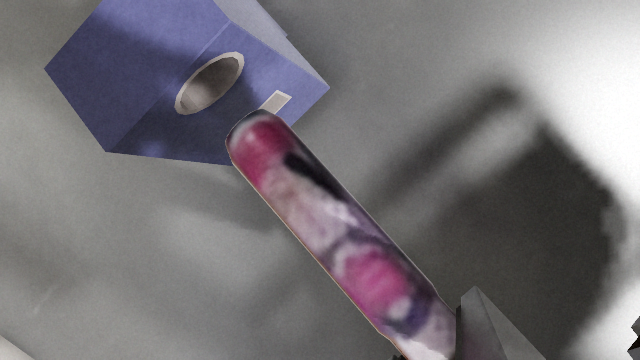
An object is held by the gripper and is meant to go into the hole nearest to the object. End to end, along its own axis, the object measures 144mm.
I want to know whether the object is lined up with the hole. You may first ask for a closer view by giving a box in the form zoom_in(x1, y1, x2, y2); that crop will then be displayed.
zoom_in(70, 0, 400, 330)
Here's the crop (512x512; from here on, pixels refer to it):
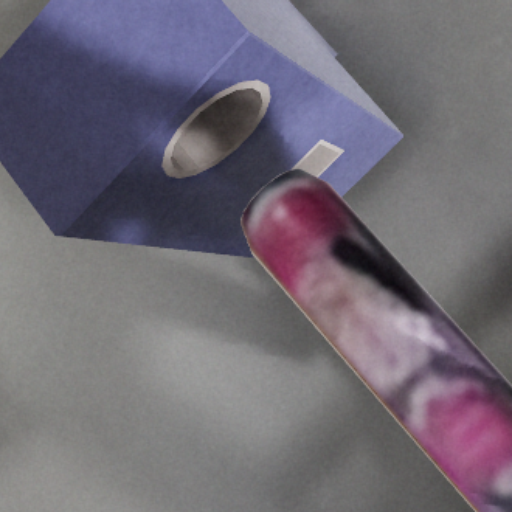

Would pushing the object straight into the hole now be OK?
Yes. It's lined up and straight, so push it straight in.
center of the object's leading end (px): (271, 197)
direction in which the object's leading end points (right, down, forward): [-0.65, -0.73, 0.21]
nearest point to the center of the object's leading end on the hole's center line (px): (271, 196)
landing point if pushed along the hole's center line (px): (217, 131)
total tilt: 2 degrees
